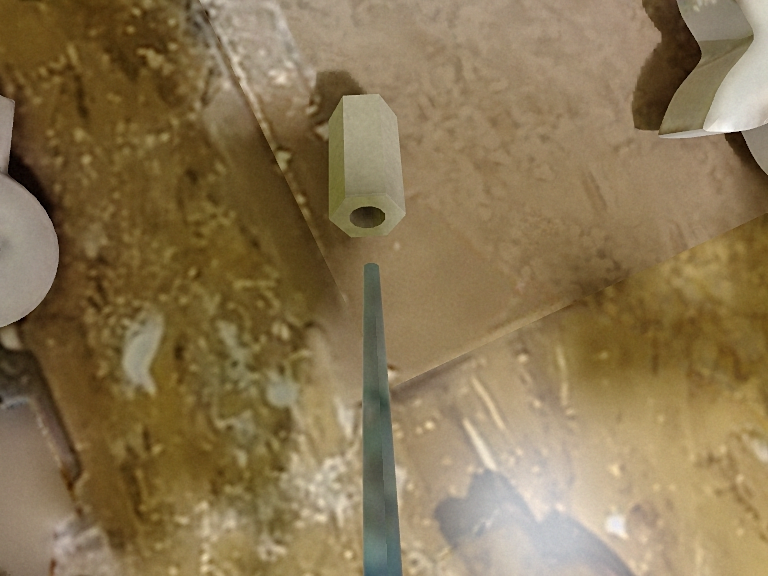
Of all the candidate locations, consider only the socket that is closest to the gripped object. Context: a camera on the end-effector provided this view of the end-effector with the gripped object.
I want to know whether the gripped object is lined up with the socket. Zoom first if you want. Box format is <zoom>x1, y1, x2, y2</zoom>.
<zoom>220, 150, 490, 420</zoom>
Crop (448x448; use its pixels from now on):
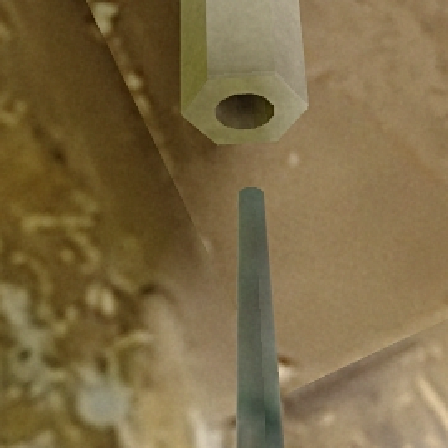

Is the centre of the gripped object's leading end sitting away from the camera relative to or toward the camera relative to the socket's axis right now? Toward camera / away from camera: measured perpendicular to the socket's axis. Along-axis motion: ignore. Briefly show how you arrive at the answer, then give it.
Leading end at (250, 194), socket at (244, 112)
Gap along the axis ≈ 11.9 mm
Pushed straight in, it lands at (246, 120)
Its miss has a component of 8.7 px away from the camera
Scale that way ≈ 4.44 px/mm
Offset = 8.7 / 4.44 = 2.0 mm
Answer: Away

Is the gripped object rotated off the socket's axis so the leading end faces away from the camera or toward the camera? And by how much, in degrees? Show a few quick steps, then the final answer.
If it were straight, the gripped object would be seen about 58° from end-on
It's seen about 56° from end-on
Its rear end leans 58 - 56 = 2° toward the camera, so its leading end points away from the camera
Answer: 2 degrees away

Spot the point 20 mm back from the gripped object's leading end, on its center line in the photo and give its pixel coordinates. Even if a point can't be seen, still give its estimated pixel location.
(256, 336)

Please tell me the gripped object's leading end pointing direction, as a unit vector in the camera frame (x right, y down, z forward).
[-0.05, -0.85, 0.52]

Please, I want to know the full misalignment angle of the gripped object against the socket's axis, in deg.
2
